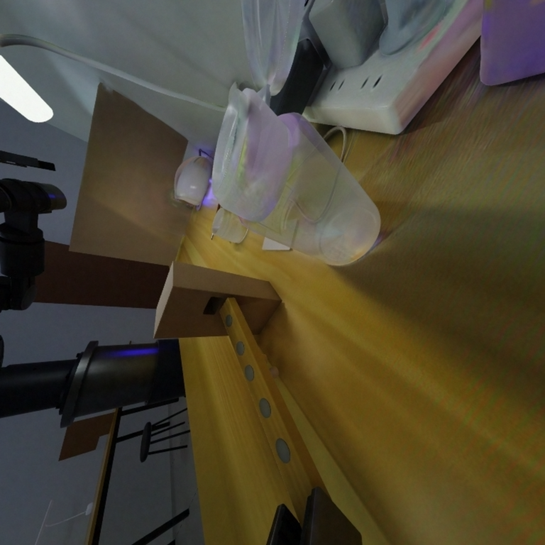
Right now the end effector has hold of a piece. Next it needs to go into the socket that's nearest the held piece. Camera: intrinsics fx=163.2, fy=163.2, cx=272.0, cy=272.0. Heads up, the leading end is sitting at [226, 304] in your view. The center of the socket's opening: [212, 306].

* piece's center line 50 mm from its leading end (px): [249, 356]
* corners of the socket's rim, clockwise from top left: [210, 296], [223, 297], [214, 314], [202, 314]
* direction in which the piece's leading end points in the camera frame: [-0.49, -0.64, 0.59]
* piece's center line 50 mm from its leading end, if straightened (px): [243, 355]
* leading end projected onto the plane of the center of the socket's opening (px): [226, 302]
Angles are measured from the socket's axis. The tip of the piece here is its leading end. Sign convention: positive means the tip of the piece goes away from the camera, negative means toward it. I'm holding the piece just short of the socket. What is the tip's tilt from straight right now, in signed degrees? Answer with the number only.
-8
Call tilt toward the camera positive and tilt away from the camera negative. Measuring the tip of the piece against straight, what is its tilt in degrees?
+8°
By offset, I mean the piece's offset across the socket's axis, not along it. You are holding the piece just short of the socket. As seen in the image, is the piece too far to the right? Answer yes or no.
Yes
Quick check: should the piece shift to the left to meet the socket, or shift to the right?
It should shift to the left.
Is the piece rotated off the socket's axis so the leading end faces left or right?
left
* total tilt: 9°
